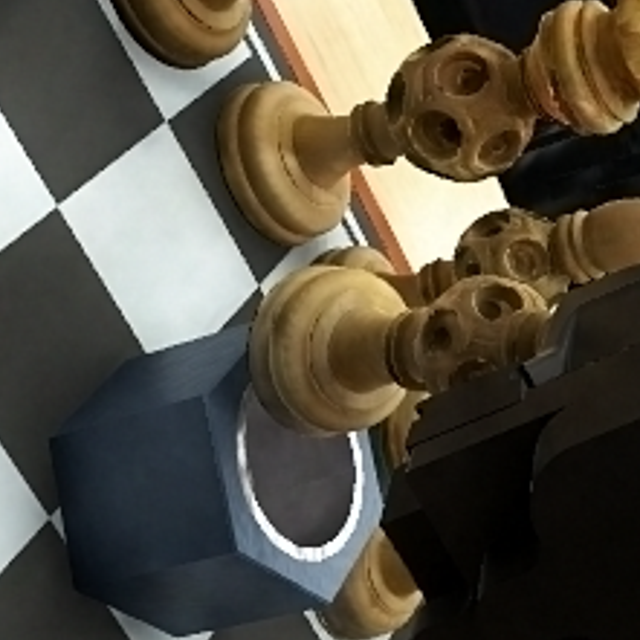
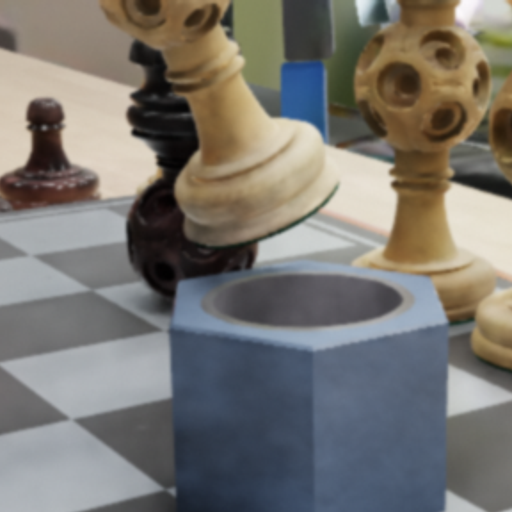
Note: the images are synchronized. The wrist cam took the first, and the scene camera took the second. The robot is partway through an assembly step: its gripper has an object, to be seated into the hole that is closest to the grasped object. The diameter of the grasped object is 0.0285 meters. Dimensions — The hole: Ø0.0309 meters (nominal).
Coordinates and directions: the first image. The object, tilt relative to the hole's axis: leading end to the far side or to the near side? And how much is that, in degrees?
21 degrees to the far side
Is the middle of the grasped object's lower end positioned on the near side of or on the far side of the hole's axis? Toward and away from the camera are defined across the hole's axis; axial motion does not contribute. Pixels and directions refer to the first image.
Near side
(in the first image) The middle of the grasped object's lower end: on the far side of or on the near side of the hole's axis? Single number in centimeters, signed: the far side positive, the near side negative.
-0.54
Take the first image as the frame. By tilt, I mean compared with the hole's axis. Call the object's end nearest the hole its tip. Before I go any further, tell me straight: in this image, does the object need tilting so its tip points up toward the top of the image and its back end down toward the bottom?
No
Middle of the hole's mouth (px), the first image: (302, 458)
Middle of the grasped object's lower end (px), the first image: (319, 350)
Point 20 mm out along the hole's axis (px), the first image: (400, 432)
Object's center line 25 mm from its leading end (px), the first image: (415, 347)
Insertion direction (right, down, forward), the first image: [-0.90, 0.27, 0.34]
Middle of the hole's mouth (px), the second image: (307, 298)
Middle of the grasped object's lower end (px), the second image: (264, 204)
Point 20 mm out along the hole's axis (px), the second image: (306, 178)
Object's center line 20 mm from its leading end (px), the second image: (219, 101)
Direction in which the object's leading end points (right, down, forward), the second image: [0.32, 0.81, 0.49]
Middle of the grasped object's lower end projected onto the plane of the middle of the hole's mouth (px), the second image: (265, 273)
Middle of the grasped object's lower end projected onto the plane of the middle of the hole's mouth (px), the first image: (259, 367)
